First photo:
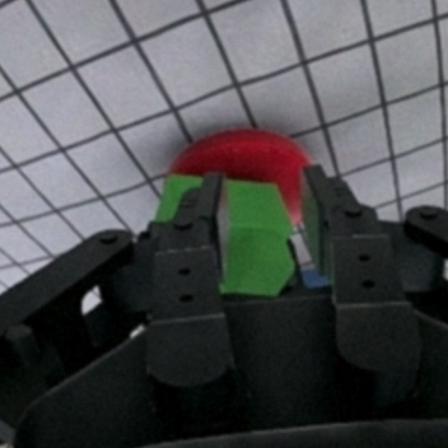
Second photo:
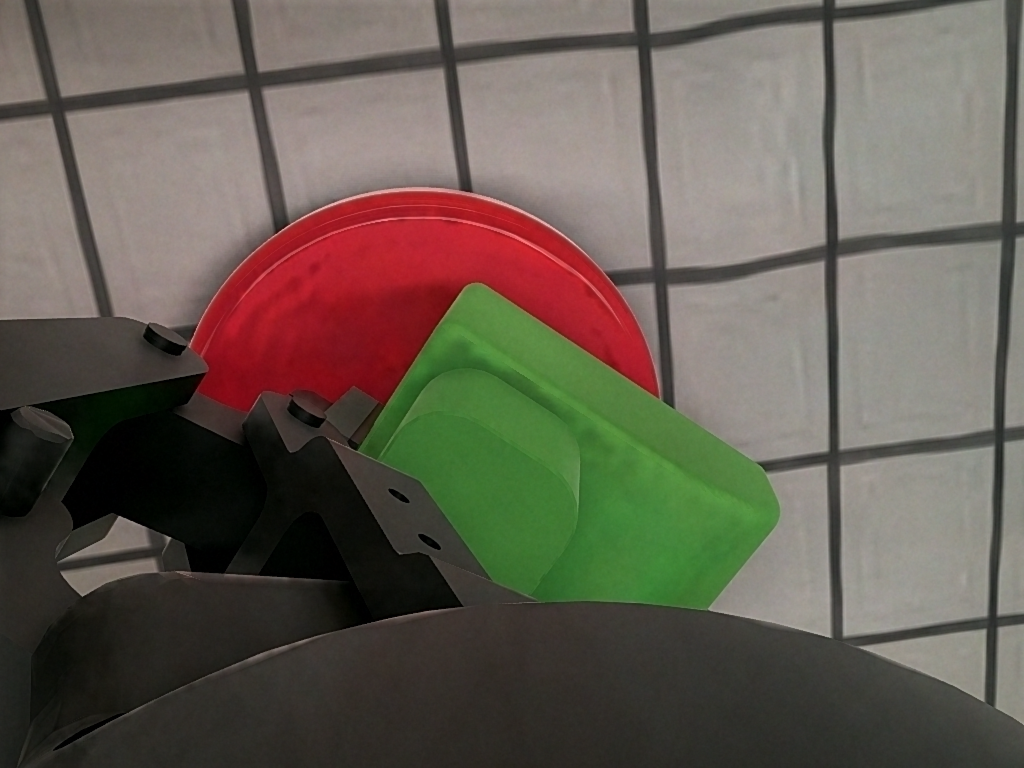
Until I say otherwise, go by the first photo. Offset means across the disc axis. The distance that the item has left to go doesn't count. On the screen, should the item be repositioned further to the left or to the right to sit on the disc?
It should be repositioned further to the right.
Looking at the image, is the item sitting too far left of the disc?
Yes
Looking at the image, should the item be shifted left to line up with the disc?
No
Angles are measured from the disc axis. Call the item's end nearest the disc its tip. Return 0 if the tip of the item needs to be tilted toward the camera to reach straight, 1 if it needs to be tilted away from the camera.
0
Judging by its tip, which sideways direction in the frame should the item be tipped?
Right
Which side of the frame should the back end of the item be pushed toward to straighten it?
Left
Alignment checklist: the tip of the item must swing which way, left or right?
right
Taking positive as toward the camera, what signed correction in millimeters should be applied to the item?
-5.4 mm
